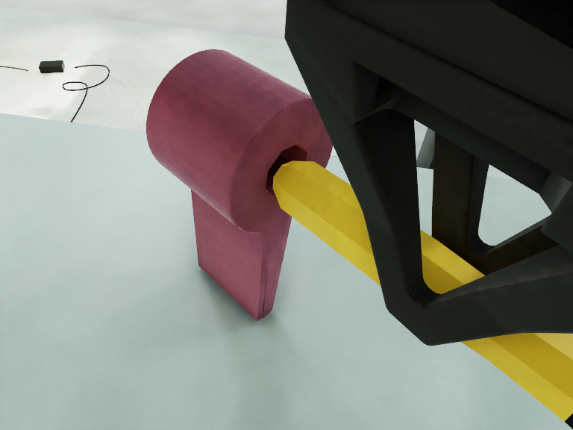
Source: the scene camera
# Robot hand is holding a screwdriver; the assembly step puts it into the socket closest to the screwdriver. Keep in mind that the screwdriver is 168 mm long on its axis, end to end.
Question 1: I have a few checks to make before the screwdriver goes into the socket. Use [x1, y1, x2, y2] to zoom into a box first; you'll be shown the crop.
[230, 120, 420, 310]
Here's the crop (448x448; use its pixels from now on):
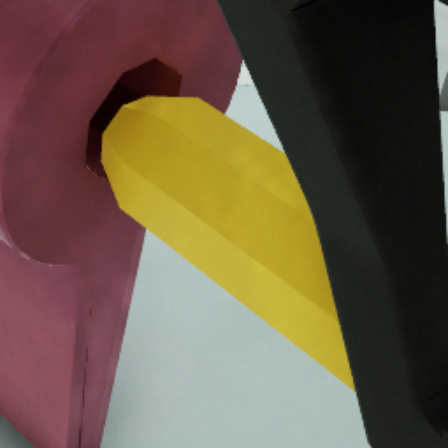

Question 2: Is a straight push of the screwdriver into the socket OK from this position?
Not yet. Swing the screwdriver's tail end 7 degrees further from the camera, pivoting on its leading end. Move the screwdriver 1.9 mm toward the top of the picture. Then slide it straight in.

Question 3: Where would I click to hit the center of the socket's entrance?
[134, 119]

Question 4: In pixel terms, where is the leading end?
[131, 134]

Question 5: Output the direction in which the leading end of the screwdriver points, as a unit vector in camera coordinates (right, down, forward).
[-0.65, -0.51, 0.56]

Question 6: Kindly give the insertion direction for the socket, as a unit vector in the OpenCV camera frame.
[-0.71, -0.53, 0.46]

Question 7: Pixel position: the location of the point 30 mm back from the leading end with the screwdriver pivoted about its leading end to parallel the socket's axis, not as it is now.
[298, 248]

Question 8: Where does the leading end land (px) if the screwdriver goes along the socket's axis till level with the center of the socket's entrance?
[126, 130]
